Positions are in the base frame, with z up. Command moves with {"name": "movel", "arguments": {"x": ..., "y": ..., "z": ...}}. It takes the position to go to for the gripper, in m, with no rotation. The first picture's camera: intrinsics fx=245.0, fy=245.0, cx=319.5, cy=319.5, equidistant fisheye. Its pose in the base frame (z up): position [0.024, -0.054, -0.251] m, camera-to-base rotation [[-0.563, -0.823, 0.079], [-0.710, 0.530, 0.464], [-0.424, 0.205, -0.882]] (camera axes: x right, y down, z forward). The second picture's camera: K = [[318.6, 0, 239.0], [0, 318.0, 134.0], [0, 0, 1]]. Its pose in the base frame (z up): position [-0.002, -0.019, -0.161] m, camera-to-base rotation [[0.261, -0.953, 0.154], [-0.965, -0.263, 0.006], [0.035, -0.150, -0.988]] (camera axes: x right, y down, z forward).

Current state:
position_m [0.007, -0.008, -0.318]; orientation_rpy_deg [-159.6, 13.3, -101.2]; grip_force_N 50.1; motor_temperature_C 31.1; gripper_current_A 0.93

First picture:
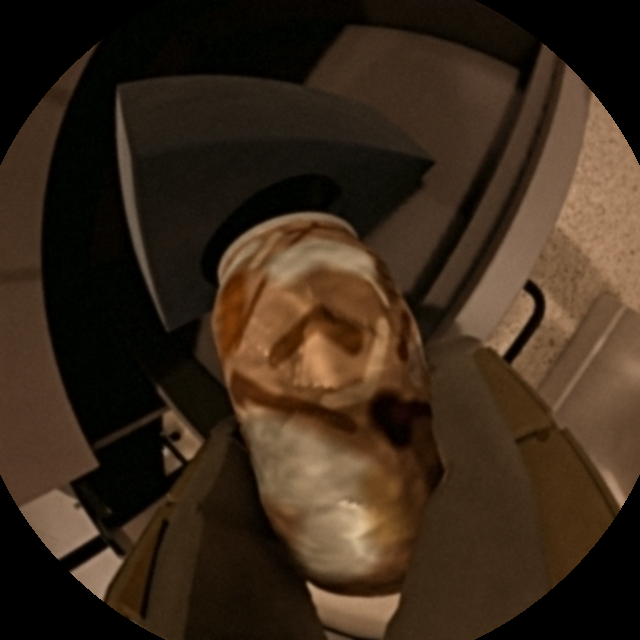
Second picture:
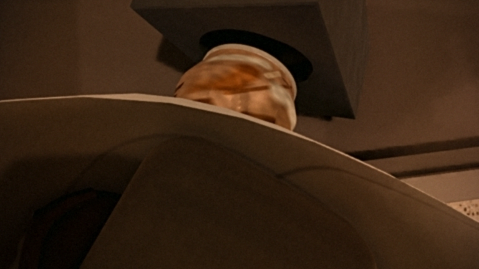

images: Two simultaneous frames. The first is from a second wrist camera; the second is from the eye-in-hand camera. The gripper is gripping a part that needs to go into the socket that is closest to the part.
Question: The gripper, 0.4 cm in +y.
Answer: {"name": "movel", "arguments": {"x": 0.007, "y": -0.004, "z": -0.318}}
